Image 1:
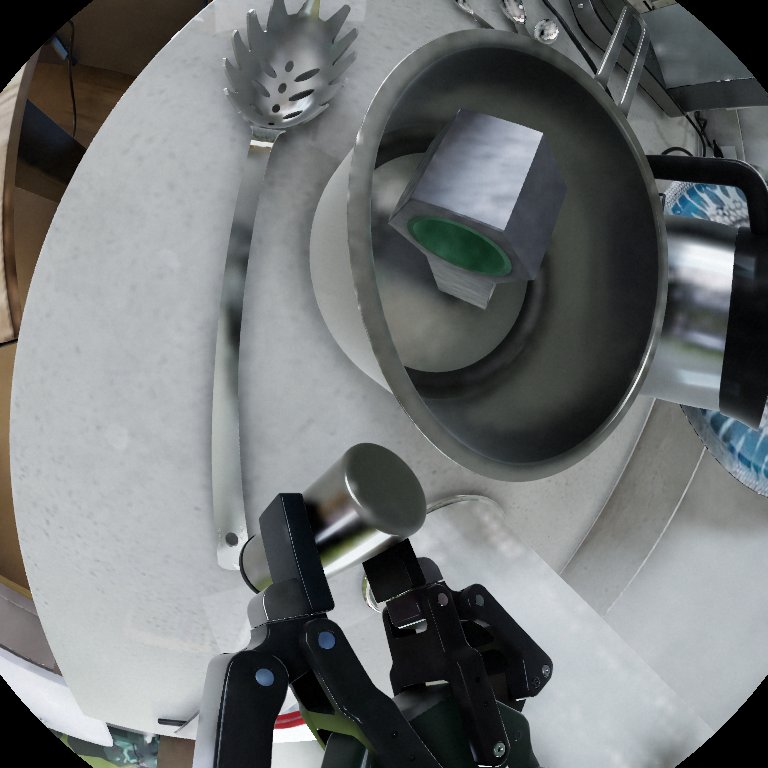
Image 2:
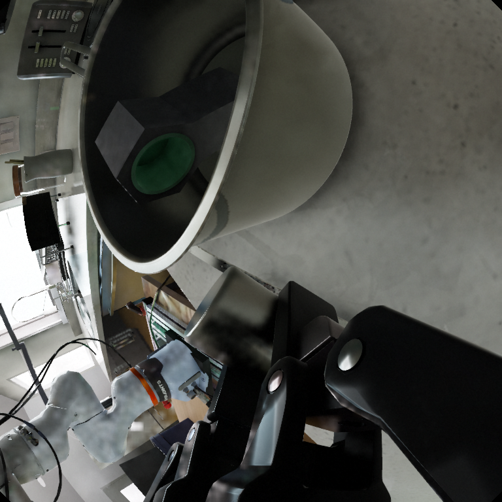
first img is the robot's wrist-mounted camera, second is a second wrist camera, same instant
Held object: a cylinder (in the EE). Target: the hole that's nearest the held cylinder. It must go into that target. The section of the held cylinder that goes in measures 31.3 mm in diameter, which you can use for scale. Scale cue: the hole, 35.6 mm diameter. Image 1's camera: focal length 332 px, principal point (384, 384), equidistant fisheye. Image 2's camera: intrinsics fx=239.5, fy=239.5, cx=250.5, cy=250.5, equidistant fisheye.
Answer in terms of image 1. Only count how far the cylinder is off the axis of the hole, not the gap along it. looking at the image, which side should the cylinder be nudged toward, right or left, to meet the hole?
left
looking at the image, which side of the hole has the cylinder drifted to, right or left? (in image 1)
right
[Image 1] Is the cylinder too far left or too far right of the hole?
right
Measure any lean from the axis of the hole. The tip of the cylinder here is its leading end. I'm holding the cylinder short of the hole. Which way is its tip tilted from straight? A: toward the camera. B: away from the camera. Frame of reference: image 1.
A
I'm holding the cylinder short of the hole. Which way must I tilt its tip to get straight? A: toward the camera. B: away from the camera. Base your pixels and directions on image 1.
B
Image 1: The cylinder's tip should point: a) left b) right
a
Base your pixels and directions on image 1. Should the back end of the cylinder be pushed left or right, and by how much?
Right, 19°
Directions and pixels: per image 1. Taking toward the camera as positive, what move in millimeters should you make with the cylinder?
-25 mm
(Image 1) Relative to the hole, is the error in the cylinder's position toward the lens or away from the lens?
Toward the lens
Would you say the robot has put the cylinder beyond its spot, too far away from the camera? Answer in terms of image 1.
No
